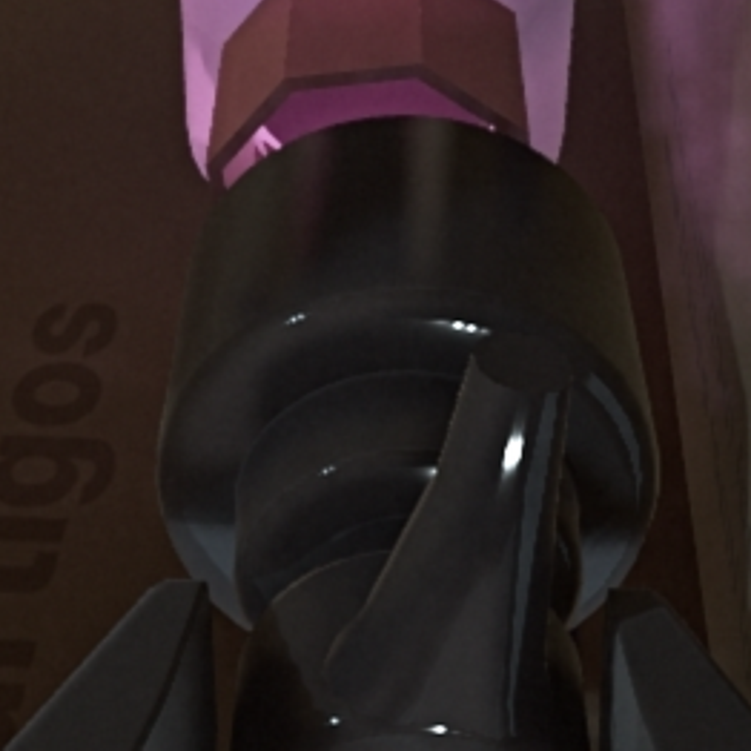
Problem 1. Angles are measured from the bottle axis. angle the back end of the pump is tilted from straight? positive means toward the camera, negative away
+4°

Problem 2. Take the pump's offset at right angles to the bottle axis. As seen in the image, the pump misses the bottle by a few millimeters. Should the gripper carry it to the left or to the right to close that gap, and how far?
To the left, 2.5 mm

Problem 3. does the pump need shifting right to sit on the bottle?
no

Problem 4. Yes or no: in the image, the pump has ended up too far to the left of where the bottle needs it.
No
